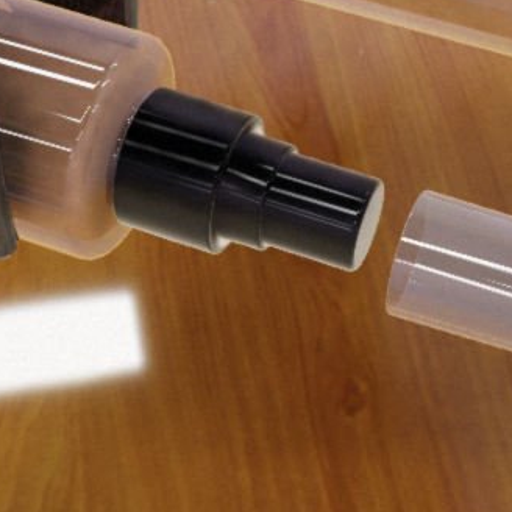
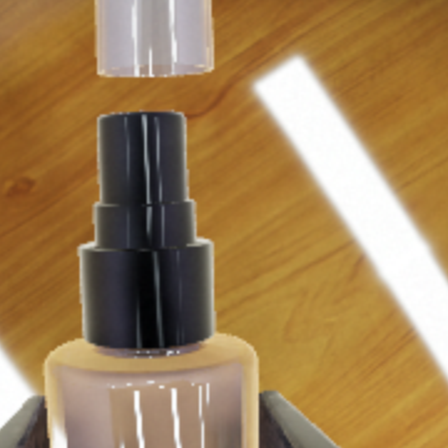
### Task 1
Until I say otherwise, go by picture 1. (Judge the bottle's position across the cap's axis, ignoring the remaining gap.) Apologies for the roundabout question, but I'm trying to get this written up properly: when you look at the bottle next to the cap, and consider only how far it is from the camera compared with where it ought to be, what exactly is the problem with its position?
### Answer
It's too far from the camera
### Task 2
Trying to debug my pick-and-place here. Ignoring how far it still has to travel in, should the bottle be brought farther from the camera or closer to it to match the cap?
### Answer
Closer
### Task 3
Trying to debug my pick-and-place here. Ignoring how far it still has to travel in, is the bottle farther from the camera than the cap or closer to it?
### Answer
Farther
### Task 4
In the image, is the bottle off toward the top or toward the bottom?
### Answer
Top
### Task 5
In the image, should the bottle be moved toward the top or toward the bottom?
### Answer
Bottom
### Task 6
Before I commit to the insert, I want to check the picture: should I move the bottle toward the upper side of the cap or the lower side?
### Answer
Move it toward the lower side in the picture.
